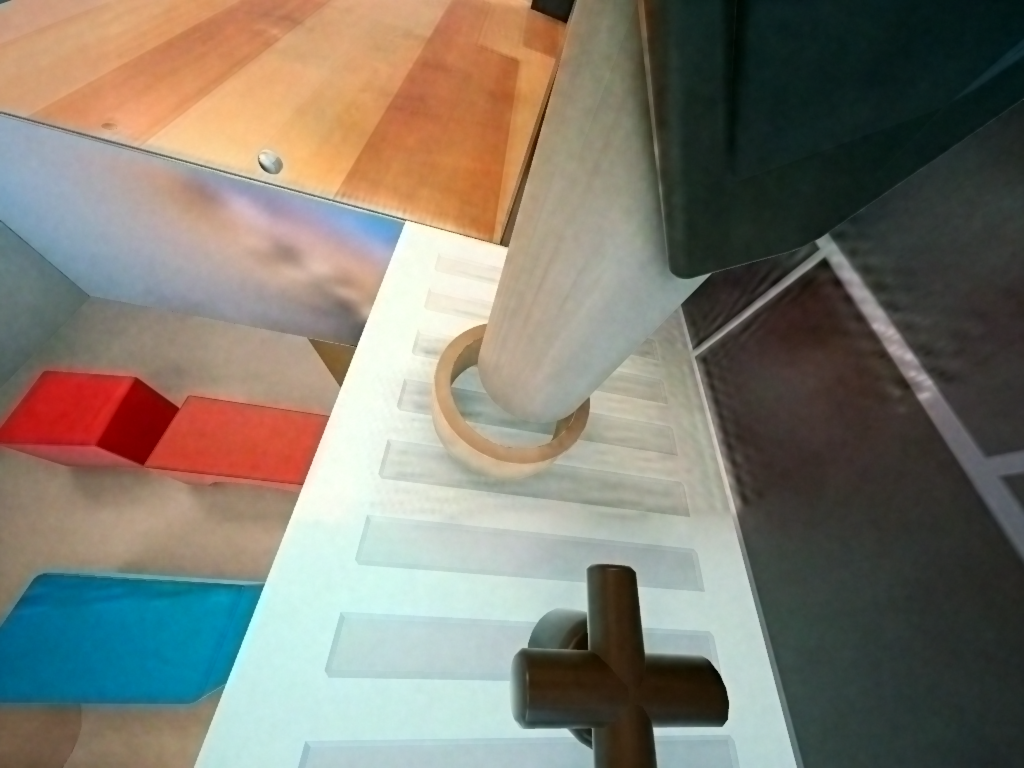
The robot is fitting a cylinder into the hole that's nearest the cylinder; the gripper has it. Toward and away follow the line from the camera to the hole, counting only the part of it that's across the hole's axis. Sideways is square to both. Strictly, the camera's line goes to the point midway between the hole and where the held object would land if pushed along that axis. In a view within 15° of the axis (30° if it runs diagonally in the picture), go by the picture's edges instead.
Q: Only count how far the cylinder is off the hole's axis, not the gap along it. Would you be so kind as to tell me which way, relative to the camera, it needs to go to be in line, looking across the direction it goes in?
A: Toward the camera
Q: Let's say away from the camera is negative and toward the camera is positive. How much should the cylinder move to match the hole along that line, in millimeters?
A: +5.4 mm
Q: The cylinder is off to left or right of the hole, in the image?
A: Right
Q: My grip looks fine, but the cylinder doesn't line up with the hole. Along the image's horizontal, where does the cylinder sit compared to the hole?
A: To the right of it.
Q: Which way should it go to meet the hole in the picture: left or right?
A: Left
